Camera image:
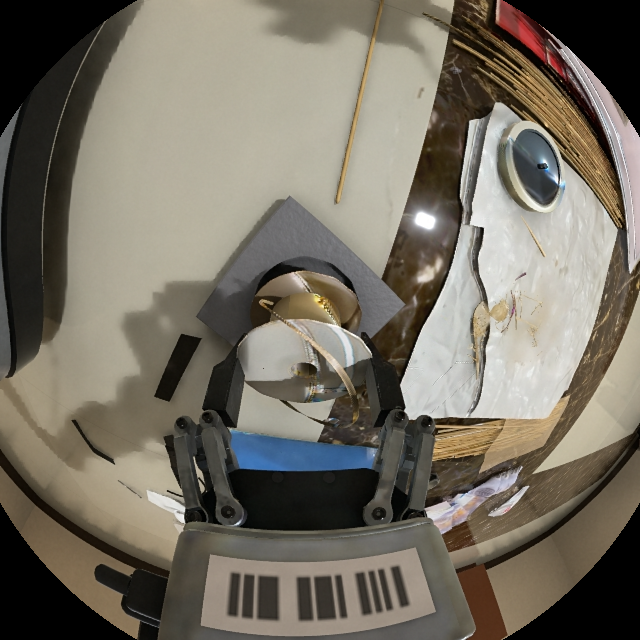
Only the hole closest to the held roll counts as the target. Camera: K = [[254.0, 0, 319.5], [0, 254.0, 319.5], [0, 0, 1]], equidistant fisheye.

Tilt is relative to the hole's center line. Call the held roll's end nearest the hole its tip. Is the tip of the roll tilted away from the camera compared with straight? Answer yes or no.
no
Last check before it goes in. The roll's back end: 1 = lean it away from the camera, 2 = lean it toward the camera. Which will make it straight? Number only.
2
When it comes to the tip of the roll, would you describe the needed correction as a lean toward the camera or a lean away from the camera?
Away
